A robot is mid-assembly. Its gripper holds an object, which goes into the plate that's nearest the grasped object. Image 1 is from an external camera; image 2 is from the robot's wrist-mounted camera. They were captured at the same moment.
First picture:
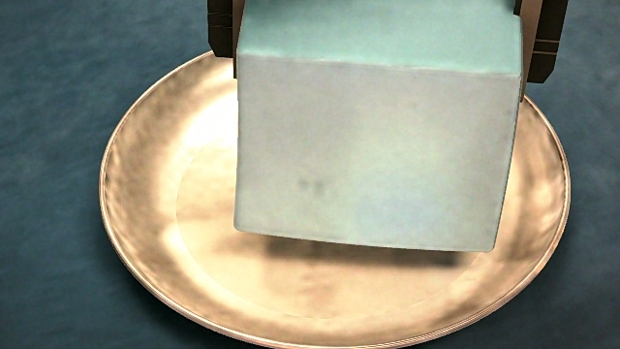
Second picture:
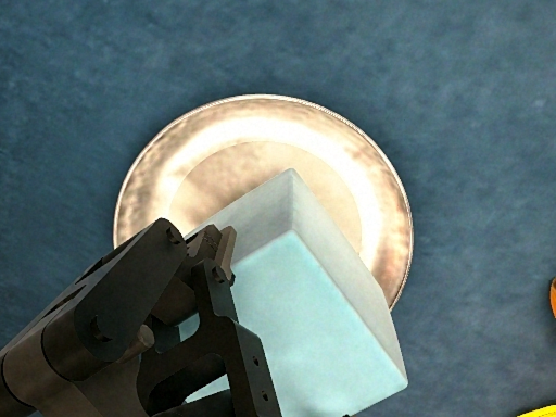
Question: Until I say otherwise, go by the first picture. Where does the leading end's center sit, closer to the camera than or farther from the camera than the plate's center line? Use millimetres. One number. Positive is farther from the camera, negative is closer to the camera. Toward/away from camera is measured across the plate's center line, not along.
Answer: -0.5
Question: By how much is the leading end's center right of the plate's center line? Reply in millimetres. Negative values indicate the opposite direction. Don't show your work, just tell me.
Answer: +9.6
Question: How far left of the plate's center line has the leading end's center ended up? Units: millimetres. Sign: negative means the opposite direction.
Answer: -9.6
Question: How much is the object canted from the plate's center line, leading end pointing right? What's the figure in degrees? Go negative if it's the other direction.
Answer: -2.1
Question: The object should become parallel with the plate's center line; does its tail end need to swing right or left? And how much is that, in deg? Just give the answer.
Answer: 2.1 degrees left
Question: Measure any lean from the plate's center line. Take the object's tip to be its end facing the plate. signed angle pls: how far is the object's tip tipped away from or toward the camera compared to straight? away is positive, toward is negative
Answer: +2.8°
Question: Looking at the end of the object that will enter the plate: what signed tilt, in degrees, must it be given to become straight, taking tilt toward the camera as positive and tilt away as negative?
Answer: 2.8°
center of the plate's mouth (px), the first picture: (333, 170)
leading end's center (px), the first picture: (367, 158)
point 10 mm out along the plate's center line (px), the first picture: (334, 144)
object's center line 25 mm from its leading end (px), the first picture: (372, 95)
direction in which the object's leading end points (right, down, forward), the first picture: [-0.03, 0.69, 0.72]
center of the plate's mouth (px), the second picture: (262, 247)
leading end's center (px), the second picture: (273, 268)
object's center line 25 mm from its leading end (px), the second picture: (271, 296)
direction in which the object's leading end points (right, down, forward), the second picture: [0.04, -0.35, 0.94]
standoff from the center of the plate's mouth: 5.1 mm
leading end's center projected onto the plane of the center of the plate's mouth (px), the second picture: (274, 263)
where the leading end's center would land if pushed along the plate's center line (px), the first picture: (366, 171)
